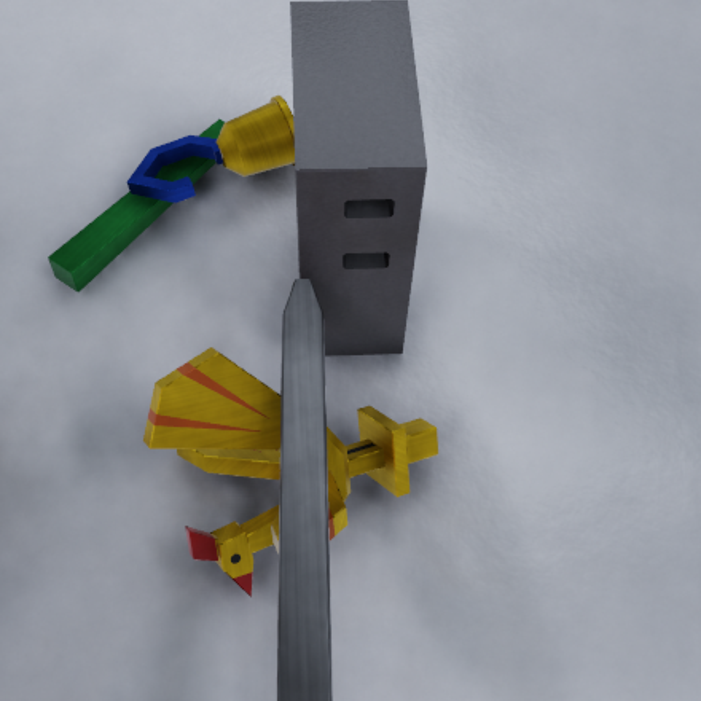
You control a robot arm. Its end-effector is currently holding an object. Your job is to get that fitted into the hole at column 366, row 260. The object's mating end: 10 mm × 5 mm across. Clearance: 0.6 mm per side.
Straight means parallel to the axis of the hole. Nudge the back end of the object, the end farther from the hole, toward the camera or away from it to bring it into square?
Away from it

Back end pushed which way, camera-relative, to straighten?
Away from the camera.

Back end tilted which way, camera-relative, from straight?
Toward the camera.

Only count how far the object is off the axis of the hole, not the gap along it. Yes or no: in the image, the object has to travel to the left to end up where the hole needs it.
No

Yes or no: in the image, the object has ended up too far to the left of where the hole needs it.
Yes

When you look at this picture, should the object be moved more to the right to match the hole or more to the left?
right

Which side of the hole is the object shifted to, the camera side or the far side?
The far side, 6.5 mm.

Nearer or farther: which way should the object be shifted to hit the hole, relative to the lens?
Nearer

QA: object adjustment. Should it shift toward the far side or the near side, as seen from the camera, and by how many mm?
Near side, 6.5 mm
